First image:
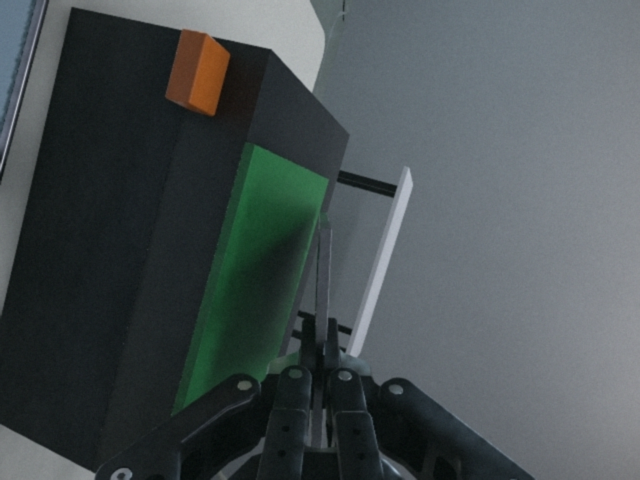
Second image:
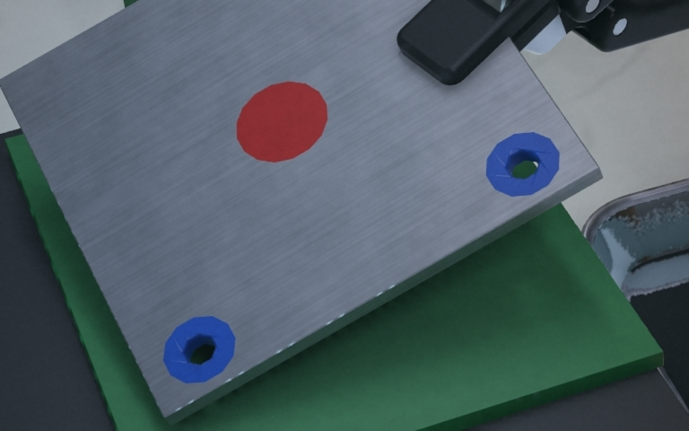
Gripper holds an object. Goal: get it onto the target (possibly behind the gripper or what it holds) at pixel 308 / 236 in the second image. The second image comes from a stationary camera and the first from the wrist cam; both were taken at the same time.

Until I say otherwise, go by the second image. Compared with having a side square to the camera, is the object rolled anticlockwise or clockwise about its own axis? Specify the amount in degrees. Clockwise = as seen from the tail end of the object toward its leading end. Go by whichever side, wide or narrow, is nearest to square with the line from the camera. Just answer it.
anticlockwise, 2 degrees

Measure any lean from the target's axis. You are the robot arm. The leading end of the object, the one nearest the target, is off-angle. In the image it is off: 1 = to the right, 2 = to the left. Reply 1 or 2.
1

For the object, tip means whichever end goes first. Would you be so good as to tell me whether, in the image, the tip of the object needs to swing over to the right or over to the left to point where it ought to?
It needs to swing 12° over to the left.

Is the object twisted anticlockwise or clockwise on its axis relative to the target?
anticlockwise

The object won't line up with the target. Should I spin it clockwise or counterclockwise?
Spin it 3° clockwise.

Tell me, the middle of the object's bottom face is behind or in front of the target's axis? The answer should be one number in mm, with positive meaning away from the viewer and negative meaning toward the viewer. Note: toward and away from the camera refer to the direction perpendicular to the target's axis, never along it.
2.5

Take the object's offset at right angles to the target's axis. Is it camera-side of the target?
No.

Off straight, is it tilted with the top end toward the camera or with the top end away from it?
Top toward

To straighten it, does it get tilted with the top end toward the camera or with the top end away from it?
Top away

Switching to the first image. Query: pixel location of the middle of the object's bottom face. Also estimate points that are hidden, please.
x=314, y=324

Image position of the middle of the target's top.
x=263, y=301

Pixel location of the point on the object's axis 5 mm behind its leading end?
x=323, y=325

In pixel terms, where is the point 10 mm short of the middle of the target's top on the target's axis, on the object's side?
x=278, y=306

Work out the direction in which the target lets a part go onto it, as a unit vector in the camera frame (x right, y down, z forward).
[-0.92, -0.29, 0.24]

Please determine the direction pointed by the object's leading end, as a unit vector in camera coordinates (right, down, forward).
[-1.00, -0.04, -0.01]

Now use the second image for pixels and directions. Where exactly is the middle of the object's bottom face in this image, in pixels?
x=287, y=132

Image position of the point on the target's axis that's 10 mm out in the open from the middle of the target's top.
x=304, y=207

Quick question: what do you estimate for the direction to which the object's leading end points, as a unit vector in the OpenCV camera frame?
[0.27, 0.51, 0.82]

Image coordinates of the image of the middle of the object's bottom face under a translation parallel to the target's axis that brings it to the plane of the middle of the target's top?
x=302, y=231

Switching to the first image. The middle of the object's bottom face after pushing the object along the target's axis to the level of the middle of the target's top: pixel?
x=262, y=305

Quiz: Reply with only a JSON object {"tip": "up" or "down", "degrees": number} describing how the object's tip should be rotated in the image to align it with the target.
{"tip": "up", "degrees": 18}

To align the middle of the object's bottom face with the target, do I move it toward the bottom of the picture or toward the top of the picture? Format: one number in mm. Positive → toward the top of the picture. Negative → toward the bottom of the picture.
2.5

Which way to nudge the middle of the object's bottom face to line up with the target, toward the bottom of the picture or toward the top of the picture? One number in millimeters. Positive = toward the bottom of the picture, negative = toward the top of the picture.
-2.5

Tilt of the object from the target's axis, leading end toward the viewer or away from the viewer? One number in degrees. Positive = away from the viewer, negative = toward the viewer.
-11
